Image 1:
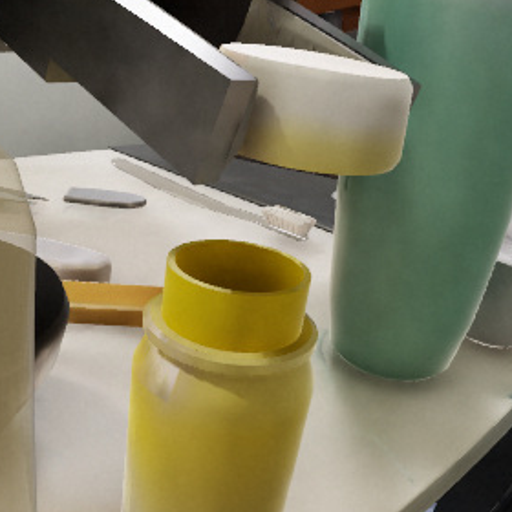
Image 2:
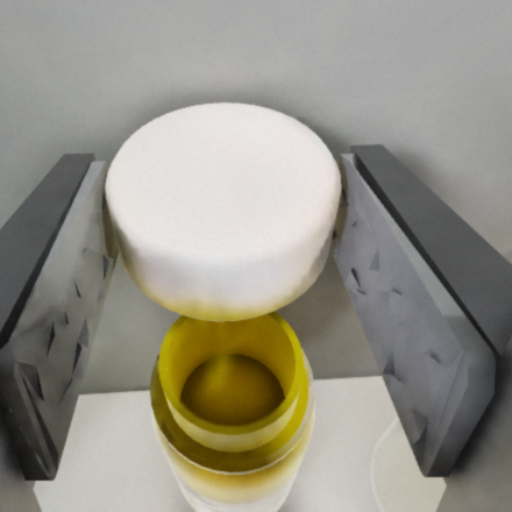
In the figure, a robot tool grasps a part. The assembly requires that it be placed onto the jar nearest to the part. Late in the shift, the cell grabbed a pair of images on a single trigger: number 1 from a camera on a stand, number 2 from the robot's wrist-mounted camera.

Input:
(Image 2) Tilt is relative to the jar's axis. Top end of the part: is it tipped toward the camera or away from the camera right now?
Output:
away
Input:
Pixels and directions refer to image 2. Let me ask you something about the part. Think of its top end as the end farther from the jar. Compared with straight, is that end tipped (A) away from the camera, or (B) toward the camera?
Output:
A
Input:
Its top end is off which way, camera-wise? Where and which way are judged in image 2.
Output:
Away from the camera.
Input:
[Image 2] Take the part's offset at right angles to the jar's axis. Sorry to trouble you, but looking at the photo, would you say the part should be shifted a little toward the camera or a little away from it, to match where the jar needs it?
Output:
toward
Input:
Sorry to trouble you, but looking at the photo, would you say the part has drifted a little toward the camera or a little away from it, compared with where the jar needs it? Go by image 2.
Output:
away
